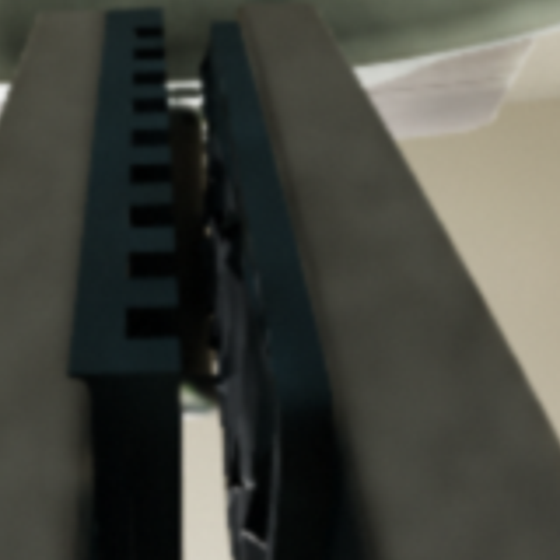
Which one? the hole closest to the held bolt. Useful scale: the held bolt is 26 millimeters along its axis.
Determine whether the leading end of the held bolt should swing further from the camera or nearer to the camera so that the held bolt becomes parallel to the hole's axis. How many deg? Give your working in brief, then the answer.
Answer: If it were straight, the held bolt would be seen about 77° from end-on
It's seen about 65° from end-on
Its tail end leans 77 - 65 = 12° nearer to the camera, so its leading end points further from the camera
So: 12° nearer
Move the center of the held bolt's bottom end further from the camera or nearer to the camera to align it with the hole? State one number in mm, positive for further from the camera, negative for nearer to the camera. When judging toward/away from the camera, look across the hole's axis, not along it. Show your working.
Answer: Leading end at x=177, y=107, hole at x=181, y=93
Gap along the axis ≈ 2.1 mm
Pushed straight in, it lands at x=176, y=84
Its miss has a component of 9.4 px nearer to the camera
Scale that way ≈ 2.71 px/mm
Offset = 9.4 / 2.71 = 3.5 mm
So: 3.5
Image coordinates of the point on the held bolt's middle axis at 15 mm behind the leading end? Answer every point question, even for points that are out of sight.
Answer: x=183, y=278
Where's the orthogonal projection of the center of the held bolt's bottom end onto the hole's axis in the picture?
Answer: x=182, y=116
